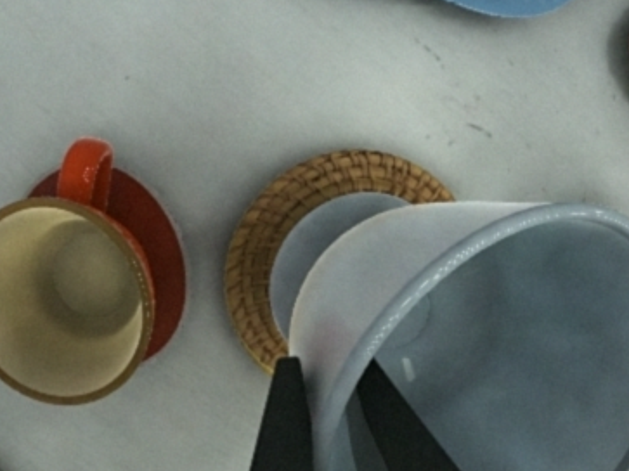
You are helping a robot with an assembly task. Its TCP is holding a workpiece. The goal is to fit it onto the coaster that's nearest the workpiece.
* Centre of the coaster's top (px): (361, 284)
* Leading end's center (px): (364, 286)
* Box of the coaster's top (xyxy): [226, 152, 478, 402]
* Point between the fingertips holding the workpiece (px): (314, 366)
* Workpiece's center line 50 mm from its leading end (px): (430, 342)
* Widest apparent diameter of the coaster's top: 258 px
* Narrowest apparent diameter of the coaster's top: 246 px
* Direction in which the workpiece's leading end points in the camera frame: [-0.31, -0.08, 0.95]
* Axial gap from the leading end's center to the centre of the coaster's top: 31.4 mm
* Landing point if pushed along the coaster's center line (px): (344, 270)

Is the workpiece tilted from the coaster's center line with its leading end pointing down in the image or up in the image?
Up

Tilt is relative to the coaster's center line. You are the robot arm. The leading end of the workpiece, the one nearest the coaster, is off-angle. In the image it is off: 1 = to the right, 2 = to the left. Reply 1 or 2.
2

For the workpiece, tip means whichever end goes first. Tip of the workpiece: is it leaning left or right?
Left.

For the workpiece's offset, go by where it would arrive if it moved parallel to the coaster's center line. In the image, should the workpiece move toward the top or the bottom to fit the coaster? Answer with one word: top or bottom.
bottom

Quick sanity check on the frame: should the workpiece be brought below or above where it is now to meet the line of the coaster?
Below
